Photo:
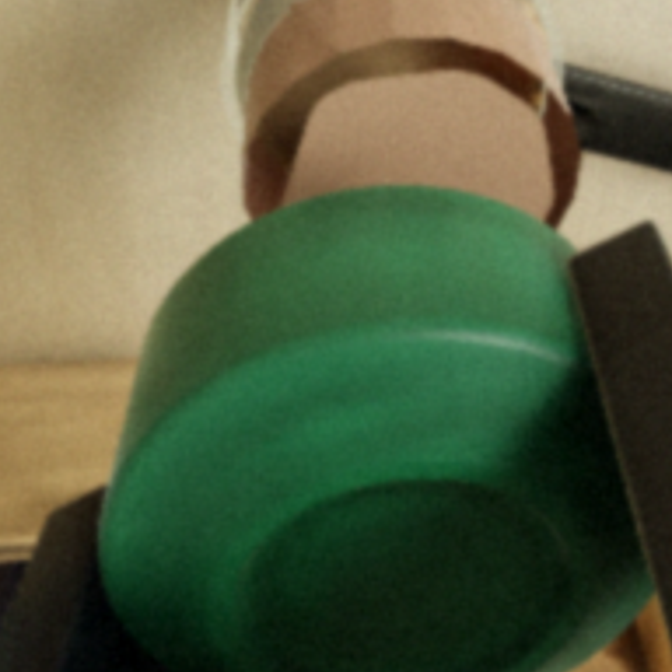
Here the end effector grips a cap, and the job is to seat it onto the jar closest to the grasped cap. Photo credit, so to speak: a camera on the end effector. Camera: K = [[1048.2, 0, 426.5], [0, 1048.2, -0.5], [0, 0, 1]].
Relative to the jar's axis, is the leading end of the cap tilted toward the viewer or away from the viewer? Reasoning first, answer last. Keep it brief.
Leading end at [385, 380]
10 mm back along its center line: [394, 482]
If it were straight, that would be at [393, 487]
The difference has a component of 5.3 px toward the viewer
At about 8.49 px/mm, that's 5.3 / 8.49 = 0.6 mm
Its back end leans asin(0.6 / 10) = 3° that way, so its leading end points away from the viewer
Answer: Away

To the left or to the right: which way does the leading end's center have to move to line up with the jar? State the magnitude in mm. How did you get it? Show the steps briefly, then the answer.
Leading end at [385, 380], jar at [417, 190]
Gap along the axis ≈ 24.0 mm
Pushed straight on, it lands at [370, 193]
Its miss has a component of 48.0 px to the left
Scale that way ≈ 9.67 px/mm
Offset = 48.0 / 9.67 = 5.0 mm
Answer: Right, 5.0 mm

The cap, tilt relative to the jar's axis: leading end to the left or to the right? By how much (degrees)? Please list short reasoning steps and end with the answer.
Leading end at [385, 380]
10 mm back along its center line: [394, 482]
If it were straight, that would be at [393, 487]
The difference has a component of 1.4 px to the right
At about 13.35 px/mm, that's 1.4 / 13.35 = 0.1 mm
Its back end leans asin(0.1 / 10) = 1° that way, so its leading end points to the left
Answer: Left, 1 degree

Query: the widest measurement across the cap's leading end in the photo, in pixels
486 px

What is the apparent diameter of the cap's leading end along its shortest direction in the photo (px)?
357 px

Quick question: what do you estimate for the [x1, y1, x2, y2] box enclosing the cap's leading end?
[137, 181, 619, 543]

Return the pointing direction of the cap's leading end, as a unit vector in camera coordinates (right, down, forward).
[-0.11, -0.44, 0.89]

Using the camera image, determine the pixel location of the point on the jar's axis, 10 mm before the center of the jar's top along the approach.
[427, 258]

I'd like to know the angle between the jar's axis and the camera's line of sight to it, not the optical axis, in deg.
40 degrees

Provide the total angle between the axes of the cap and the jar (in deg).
4 degrees
